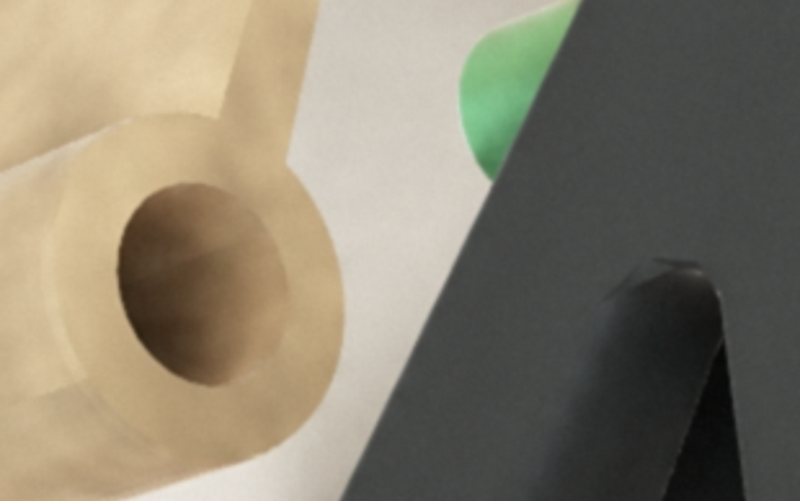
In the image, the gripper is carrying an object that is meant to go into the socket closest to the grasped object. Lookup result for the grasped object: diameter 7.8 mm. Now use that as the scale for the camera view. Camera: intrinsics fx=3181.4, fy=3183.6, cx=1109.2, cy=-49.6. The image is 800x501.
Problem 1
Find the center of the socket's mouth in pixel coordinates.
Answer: (205, 283)
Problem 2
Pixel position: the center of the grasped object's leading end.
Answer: (508, 124)
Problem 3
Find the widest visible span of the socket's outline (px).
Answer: 209
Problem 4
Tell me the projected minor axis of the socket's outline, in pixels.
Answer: 164
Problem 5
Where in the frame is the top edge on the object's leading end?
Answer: (475, 34)
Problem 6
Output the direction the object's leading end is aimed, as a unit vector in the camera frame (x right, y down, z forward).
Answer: [-0.80, 0.28, 0.53]
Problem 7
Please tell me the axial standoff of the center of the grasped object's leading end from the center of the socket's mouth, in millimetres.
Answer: 17.6
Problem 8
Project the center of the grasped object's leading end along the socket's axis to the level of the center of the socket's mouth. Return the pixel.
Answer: (229, 232)
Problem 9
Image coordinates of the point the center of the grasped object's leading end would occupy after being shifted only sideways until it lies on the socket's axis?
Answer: (486, 177)
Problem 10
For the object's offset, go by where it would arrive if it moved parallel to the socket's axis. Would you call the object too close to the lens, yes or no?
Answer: No
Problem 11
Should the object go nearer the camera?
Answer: Yes
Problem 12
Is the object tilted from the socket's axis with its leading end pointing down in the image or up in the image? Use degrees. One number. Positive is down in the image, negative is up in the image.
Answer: -1
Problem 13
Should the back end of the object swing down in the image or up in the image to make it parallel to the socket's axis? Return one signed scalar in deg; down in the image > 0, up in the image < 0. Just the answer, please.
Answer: -1
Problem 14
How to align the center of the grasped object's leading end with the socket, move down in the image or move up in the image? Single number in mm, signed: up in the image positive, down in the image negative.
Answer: -1.7
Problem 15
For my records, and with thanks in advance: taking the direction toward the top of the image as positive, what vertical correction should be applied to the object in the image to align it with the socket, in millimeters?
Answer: -1.7 mm
